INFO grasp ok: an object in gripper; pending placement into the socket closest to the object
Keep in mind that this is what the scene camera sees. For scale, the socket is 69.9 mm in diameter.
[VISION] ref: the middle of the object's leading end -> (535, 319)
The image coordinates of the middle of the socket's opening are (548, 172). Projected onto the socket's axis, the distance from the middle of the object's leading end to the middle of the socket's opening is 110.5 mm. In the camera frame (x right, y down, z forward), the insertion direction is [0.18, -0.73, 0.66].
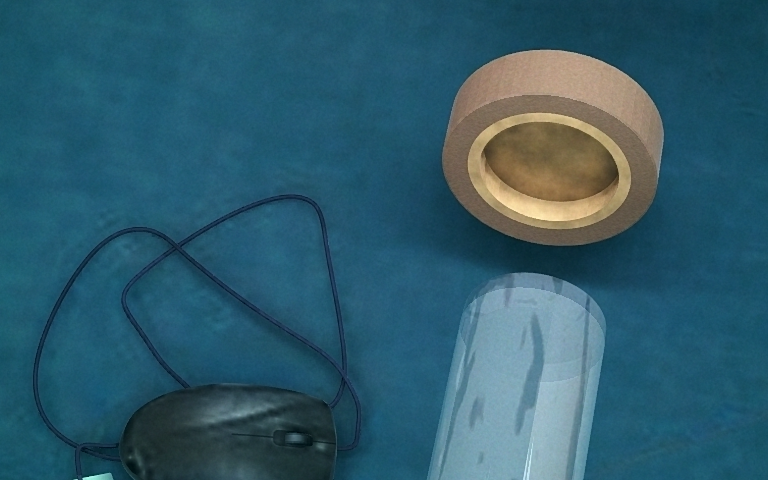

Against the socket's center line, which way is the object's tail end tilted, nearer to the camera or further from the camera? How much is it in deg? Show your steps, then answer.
Leading end at (535, 319)
50 mm back along its center line: (519, 404)
If it were straight, that would be at (520, 402)
The difference has a component of 1.5 px further from the camera
At about 1.39 px/mm, that's 1.5 / 1.39 = 1.1 mm
Its tail end leans asin(1.1 / 50) = 1° that way, so its leading end points nearer to the camera
Final answer: 1 degree further
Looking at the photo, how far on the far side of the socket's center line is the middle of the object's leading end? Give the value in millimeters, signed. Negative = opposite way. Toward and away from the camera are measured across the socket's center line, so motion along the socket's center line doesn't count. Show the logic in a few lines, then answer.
Leading end at (535, 319), socket at (548, 172)
Gap along the axis ≈ 110.5 mm
Pushed straight in, it lands at (565, 151)
Its miss has a component of 23.7 px nearer to the camera
Scale that way ≈ 1.41 px/mm
Offset = 23.7 / 1.41 = 16.8 mm
Final answer: -16.8
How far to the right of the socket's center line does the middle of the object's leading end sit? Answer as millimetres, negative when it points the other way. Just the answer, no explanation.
6.1
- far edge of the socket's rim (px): (540, 219)
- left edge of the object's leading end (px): (464, 305)
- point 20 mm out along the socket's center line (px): (543, 201)
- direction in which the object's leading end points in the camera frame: [0.18, -0.74, 0.65]
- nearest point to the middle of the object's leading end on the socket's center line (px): (517, 339)
